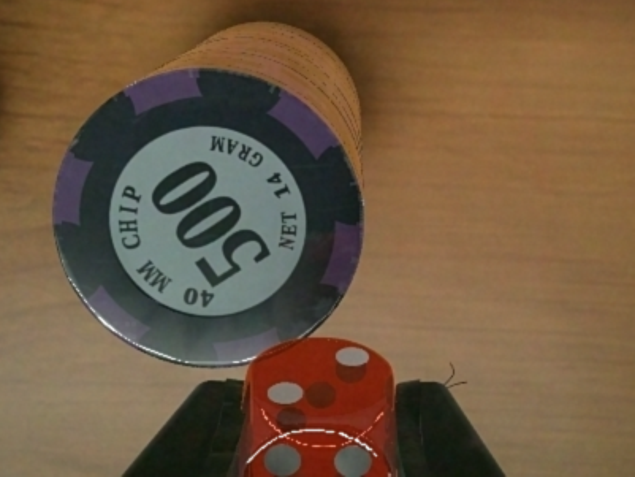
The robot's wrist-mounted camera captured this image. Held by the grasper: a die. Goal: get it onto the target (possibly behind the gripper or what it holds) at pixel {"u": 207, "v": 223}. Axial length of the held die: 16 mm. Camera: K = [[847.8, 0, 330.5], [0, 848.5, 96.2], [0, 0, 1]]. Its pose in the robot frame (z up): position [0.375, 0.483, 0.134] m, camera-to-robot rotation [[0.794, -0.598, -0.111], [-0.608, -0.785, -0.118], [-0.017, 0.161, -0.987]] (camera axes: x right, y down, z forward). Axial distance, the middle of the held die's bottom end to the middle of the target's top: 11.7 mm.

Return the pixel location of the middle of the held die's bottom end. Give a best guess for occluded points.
(320, 395)
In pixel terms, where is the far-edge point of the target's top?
(175, 366)
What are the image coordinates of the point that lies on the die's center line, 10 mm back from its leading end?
(318, 451)
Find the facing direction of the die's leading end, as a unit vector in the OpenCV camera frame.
[0.01, -0.26, 0.97]
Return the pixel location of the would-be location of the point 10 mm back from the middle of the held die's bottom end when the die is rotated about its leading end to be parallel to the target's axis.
(318, 443)
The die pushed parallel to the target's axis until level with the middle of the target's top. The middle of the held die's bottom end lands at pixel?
(323, 349)
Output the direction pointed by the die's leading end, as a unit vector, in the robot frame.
[0.05, 0.08, -1.00]
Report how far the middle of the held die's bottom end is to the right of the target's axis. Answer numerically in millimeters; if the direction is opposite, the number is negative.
18.3
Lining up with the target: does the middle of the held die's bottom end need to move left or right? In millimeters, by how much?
left, 18.3 mm
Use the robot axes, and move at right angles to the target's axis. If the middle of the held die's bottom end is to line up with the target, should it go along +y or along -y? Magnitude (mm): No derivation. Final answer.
+y, 22.4 mm
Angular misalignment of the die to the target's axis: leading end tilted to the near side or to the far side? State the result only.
near side
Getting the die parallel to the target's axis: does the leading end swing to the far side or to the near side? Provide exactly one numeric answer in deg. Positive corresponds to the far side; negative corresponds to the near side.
5
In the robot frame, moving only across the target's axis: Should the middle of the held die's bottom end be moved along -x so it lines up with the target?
yes
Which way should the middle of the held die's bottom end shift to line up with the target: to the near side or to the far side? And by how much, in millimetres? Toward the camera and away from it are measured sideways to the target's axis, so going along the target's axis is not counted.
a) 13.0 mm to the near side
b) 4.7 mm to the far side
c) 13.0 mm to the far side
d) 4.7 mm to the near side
a
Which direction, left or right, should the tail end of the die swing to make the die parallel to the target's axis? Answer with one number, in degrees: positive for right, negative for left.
-2
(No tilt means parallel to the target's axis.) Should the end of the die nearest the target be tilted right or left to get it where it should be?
right
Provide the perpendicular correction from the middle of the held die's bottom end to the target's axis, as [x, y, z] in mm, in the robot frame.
[-1.4, 22.4, 0.0]
